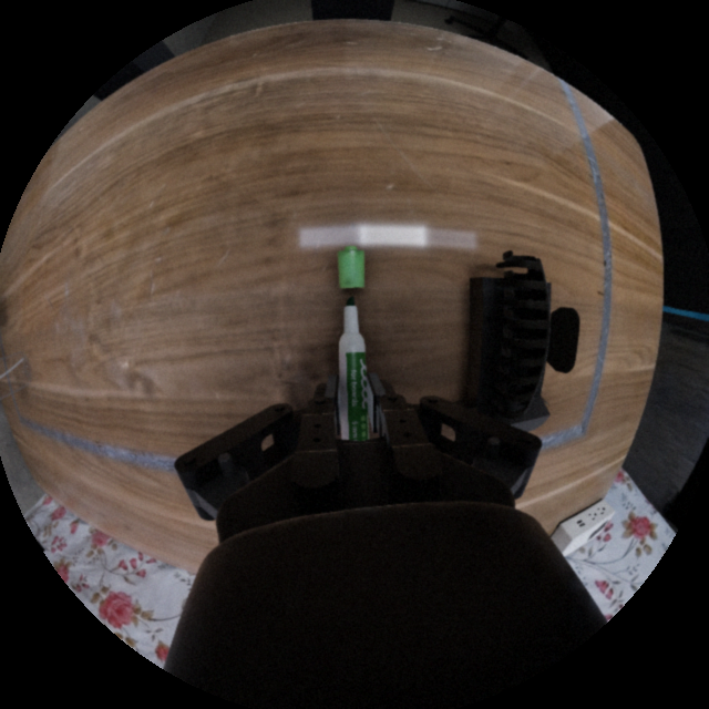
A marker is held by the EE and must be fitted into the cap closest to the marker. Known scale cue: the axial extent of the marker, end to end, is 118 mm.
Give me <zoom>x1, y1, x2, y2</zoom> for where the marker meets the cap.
<zoom>280, 270, 400, 390</zoom>
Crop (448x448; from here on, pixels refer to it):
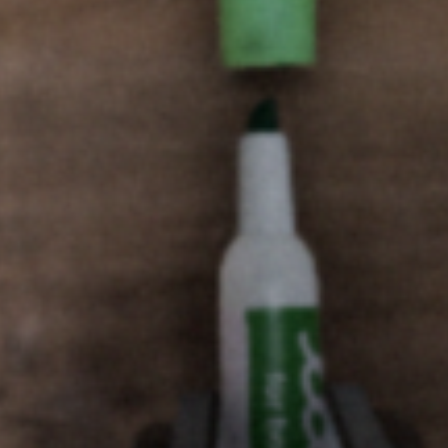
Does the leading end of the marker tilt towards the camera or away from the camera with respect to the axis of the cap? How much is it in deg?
Away, 13.9°
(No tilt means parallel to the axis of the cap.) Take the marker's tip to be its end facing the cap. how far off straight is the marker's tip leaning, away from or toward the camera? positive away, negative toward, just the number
+13.9°
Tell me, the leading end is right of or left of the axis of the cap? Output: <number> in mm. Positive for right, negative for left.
-1
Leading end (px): (266, 98)
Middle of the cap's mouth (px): (269, 65)
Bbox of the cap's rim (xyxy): [240, 63, 296, 66]
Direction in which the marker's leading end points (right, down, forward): [-0.04, -1.00, 0.00]
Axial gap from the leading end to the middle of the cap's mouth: 6 mm
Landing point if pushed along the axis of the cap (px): (265, 64)
